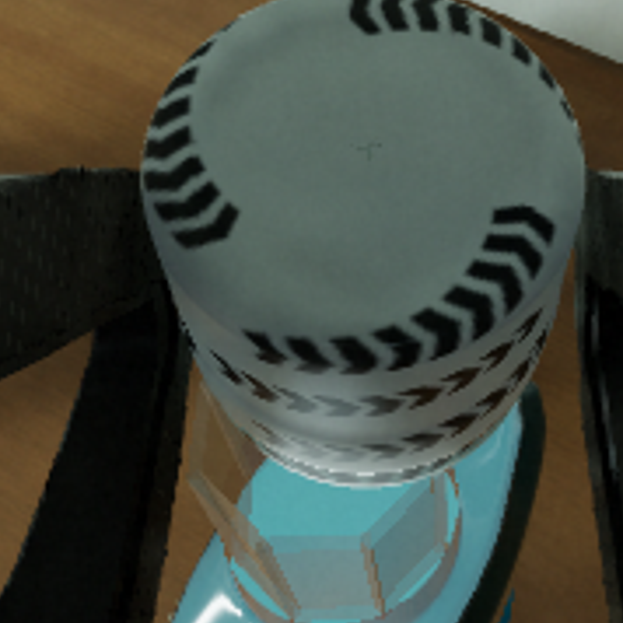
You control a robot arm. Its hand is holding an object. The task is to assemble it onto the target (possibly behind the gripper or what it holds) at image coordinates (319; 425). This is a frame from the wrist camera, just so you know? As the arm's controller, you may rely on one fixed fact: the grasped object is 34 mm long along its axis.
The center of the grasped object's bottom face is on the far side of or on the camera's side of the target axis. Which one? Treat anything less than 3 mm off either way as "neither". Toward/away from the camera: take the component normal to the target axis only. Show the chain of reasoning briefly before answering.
Leading end at x=371, y=326, target at x=319, y=425
Gap along the axis ≈ 4.7 mm
Pushed straight on, it lands at x=374, y=349
Its miss has a component of 63.5 px away from the camera
Scale that way ≈ 8.86 px/mm
Offset = 63.5 / 8.86 = 7.2 mm
Final answer: Far side
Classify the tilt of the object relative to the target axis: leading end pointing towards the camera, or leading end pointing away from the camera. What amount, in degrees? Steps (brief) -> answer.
Leading end at x=371, y=326
30 mm back along its center line: x=368, y=174
If it were straight, that would be at x=345, y=125
The difference has a component of 49.1 px towards the camera
At about 10.39 px/mm, that's 49.1 / 10.39 = 4.7 mm
Its top leans asin(4.7 / 30) = 9° that way, so its leading end points away from the camera
Final answer: Away, 9°
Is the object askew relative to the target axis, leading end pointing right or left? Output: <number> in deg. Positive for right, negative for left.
-2
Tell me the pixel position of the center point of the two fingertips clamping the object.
x=383, y=245
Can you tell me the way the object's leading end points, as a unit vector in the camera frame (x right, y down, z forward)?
[-0.08, 0.45, 0.89]
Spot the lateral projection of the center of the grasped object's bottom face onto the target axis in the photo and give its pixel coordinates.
x=313, y=404
